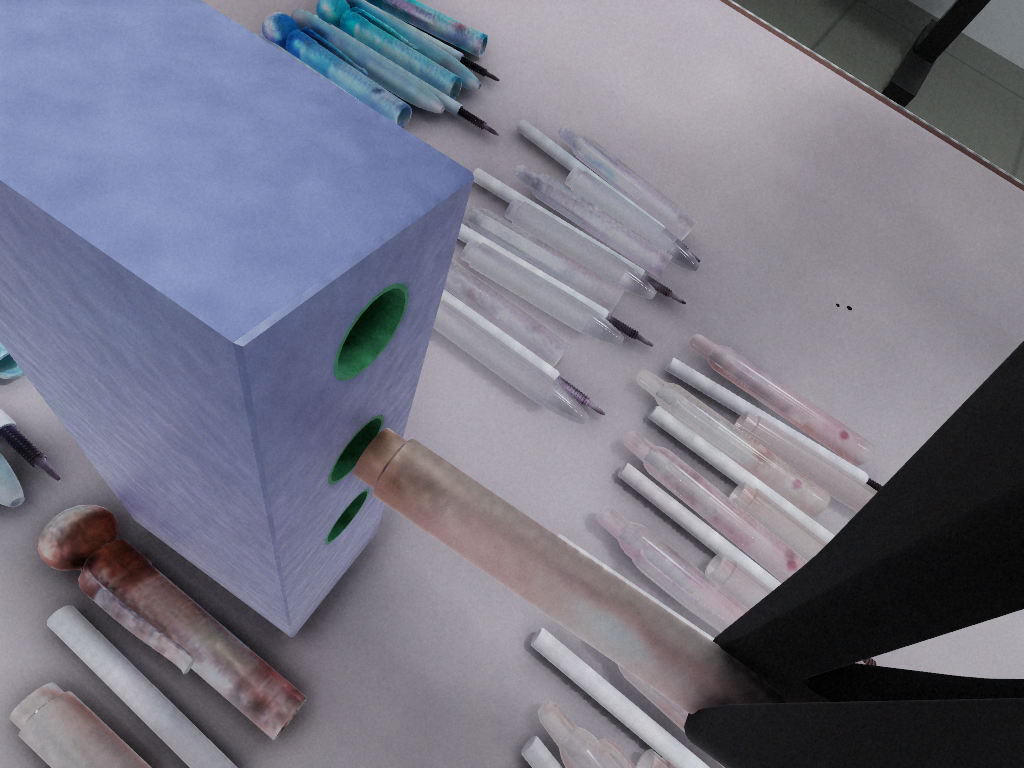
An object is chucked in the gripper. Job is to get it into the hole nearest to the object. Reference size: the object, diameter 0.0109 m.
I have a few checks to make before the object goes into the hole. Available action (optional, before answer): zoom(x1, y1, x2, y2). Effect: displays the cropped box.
zoom(290, 310, 610, 630)
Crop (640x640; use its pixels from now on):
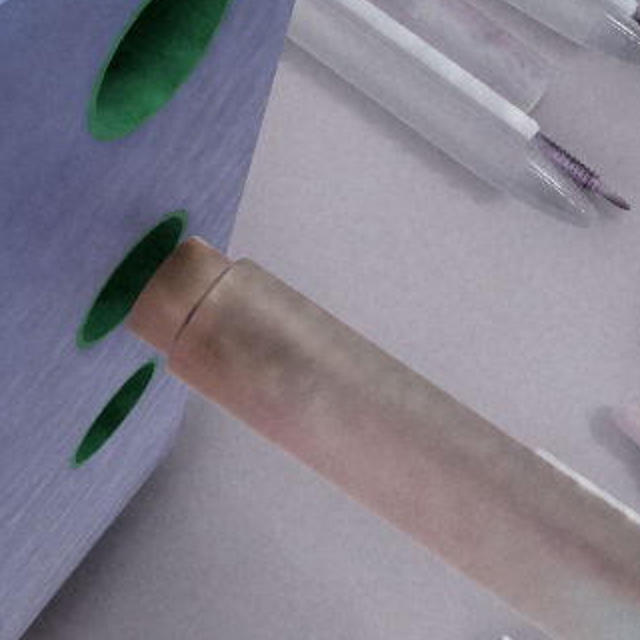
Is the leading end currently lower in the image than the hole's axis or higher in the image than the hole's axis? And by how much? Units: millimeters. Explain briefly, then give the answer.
Leading end at (162, 282), hole at (134, 279)
Gap along the axis ≈ 2.7 mm
Pushed straight in, it lands at (135, 264)
Its miss has a component of 12.9 px up in the image
Scale that way ≈ 12.55 px/mm
Offset = 12.9 / 12.55 = 1.0 mm
=> 1.0 mm higher
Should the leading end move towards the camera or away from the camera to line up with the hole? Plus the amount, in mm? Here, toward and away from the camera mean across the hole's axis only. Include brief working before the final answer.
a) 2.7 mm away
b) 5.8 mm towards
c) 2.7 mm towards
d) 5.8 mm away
Leading end at (162, 282), hole at (134, 279)
Gap along the axis ≈ 2.7 mm
Pushed straight in, it lands at (135, 264)
Its miss has a component of 8.3 px towards the camera
Scale that way ≈ 3.06 px/mm
Offset = 8.3 / 3.06 = 2.7 mm
=> a
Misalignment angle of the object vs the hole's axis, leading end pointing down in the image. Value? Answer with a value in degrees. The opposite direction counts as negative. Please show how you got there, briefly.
Leading end at (162, 282)
30 mm back along its center line: (470, 493)
If it were straight, that would be at (469, 498)
The difference has a component of 4.8 px up in the image
At about 13.06 px/mm, that's 4.8 / 13.06 = 0.4 mm
Its rear end leans asin(0.4 / 30) = 1° that way, so its leading end points down in the image
=> 1
